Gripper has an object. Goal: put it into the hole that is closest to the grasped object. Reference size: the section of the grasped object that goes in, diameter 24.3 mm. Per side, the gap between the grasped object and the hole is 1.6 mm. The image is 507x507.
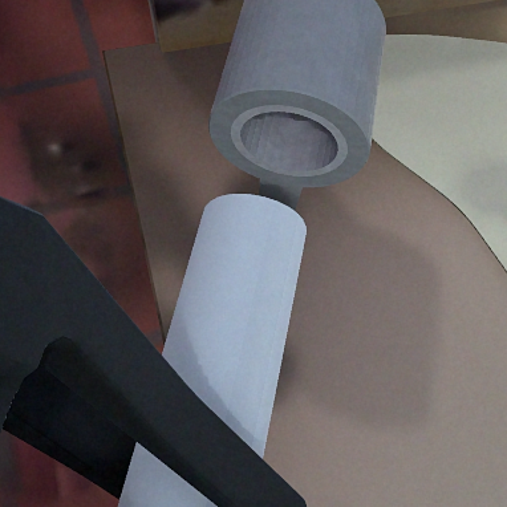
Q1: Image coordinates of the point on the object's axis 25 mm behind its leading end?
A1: (232, 320)
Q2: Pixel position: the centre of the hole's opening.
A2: (289, 143)
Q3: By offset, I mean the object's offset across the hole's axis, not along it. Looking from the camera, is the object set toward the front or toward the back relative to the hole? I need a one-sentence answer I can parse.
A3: It is set toward the front.
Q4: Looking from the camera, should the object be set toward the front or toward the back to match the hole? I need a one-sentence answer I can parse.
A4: It should be set toward the back.
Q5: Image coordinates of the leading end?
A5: (255, 221)
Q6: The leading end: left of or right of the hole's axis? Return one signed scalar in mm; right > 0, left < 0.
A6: -4
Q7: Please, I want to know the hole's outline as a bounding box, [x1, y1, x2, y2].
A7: [240, 111, 338, 171]
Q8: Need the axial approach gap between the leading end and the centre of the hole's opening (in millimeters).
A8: 35
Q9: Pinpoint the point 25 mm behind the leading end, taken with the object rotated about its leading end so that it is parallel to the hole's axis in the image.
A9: (233, 320)
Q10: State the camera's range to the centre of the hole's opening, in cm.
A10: 20.1 cm
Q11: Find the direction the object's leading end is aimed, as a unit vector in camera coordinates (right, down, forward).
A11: [0.10, -0.83, 0.55]
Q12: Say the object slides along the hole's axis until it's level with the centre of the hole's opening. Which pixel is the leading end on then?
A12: (281, 107)
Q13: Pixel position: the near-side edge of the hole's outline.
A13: (296, 113)
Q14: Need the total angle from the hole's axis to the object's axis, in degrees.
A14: 1
